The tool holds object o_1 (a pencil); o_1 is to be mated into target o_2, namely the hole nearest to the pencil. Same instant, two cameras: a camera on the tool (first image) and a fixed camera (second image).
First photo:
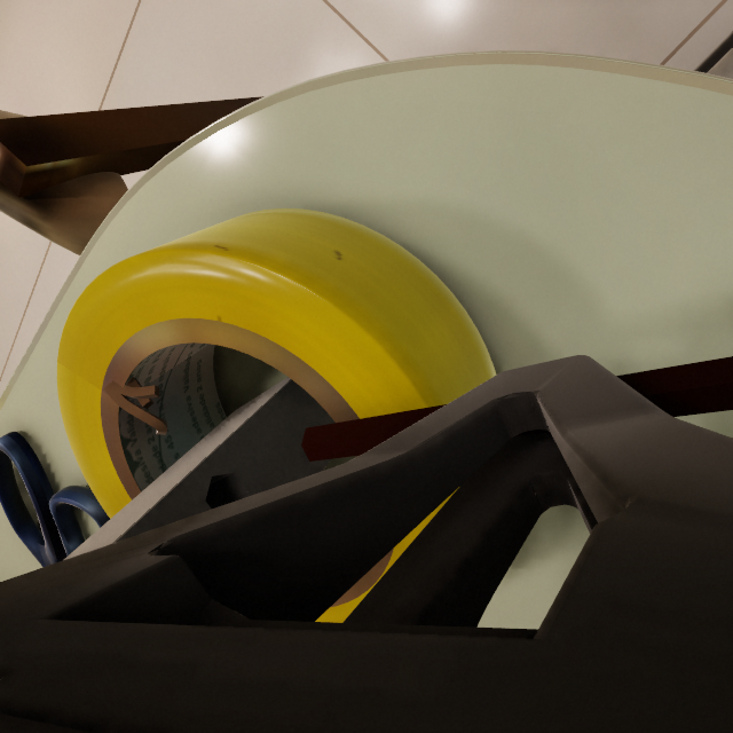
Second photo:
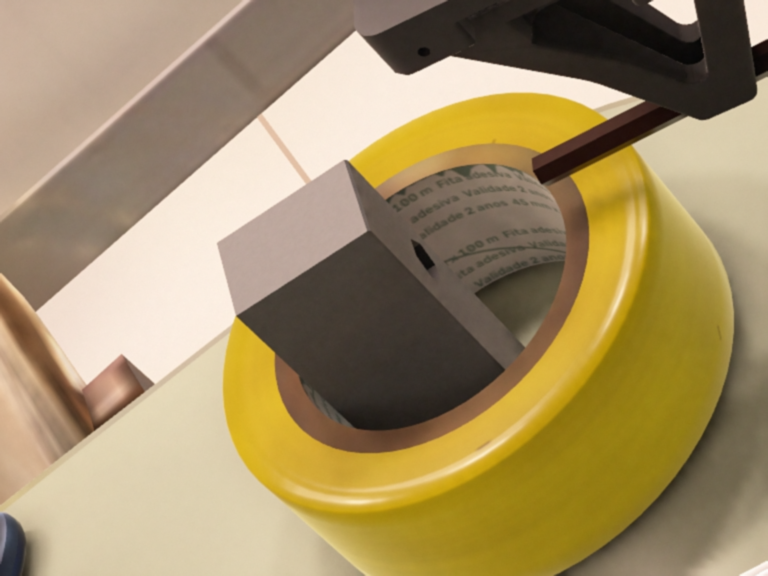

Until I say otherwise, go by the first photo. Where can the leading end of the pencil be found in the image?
(313, 444)
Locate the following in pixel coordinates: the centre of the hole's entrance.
(227, 496)
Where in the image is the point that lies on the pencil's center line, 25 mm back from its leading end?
(421, 428)
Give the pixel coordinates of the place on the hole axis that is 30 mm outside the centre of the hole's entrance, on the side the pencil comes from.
(313, 453)
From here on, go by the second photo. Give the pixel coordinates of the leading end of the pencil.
(539, 172)
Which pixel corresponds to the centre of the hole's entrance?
(425, 260)
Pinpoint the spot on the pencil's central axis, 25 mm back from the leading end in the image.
(631, 126)
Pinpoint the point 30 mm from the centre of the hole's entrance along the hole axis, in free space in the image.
(533, 191)
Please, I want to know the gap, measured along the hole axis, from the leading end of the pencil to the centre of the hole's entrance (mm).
33.5
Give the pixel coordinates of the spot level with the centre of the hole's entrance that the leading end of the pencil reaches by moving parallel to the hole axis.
(419, 249)
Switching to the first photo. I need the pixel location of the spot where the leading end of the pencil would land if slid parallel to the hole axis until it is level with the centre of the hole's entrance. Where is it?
(217, 493)
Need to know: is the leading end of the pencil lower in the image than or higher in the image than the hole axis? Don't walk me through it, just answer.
Higher
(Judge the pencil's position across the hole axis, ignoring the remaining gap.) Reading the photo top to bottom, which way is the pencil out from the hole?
Toward the top
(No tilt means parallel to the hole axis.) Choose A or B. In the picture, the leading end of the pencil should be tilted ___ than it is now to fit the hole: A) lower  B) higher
A
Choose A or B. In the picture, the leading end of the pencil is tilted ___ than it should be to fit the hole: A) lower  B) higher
B
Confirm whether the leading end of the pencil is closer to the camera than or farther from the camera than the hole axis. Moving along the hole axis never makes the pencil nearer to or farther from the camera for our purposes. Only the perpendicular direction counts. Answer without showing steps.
Closer
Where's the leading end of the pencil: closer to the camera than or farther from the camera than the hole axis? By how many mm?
2.4 mm closer
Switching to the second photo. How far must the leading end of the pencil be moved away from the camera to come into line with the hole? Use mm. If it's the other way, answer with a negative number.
-0.5
